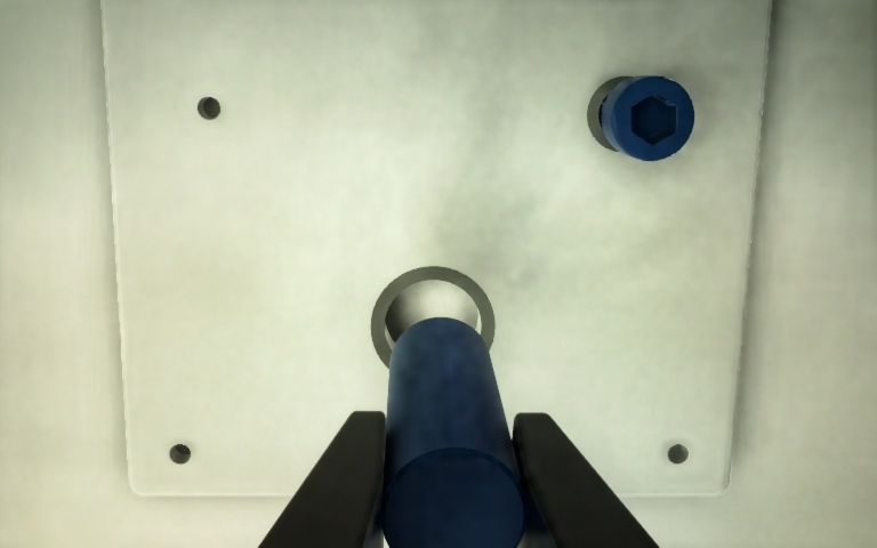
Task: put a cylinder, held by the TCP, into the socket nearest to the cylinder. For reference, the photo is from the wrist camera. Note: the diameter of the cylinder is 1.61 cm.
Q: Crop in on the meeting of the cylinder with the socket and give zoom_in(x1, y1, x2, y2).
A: zoom_in(260, 168, 640, 548)
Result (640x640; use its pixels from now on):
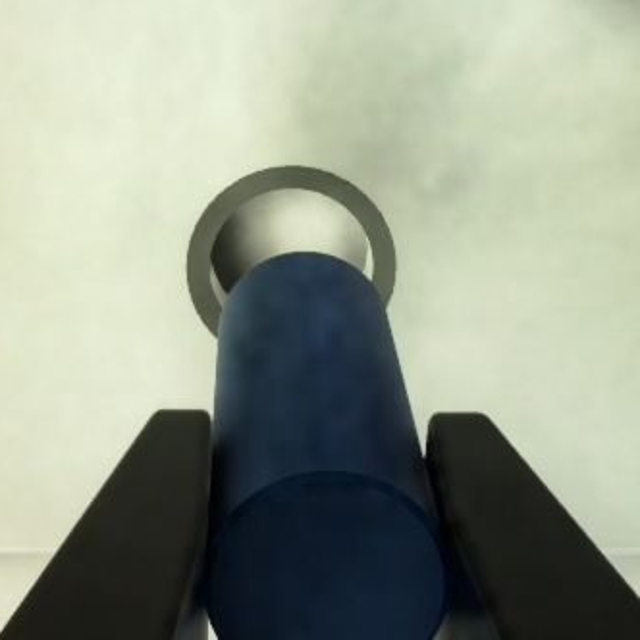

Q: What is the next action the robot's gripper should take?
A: Move the cylinder 2 mm toward the viewer. Then guide it straight in.
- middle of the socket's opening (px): (291, 268)
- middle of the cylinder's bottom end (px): (303, 330)
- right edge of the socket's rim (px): (373, 258)
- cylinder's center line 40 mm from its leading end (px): (321, 525)
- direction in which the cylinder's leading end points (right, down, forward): [-0.03, -0.25, 0.97]
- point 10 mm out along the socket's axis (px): (294, 295)
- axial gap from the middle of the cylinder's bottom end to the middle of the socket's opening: 16 mm
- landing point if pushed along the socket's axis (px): (297, 283)
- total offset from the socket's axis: 2 mm
